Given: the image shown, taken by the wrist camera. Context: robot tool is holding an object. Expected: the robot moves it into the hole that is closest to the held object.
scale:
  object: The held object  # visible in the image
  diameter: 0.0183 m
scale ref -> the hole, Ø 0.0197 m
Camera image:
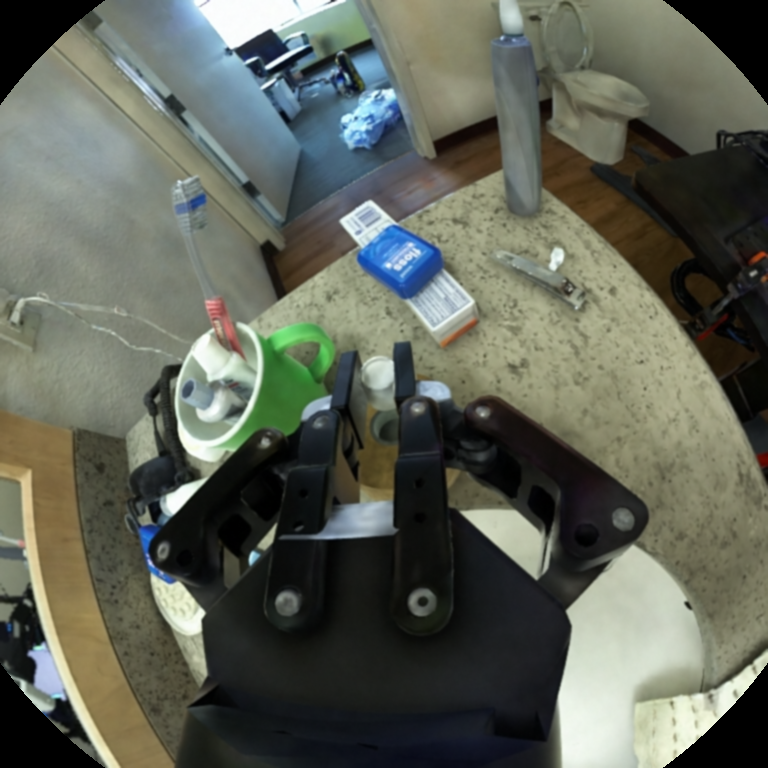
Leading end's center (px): (386, 392)
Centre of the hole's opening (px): (392, 424)
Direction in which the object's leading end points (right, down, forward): [0.18, 0.43, 0.89]
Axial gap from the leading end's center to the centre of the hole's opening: 28.8 mm
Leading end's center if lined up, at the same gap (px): (379, 393)
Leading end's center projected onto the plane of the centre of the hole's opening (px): (398, 423)

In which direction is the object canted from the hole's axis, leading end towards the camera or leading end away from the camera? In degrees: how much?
10.3° away
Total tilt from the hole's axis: 10.4°
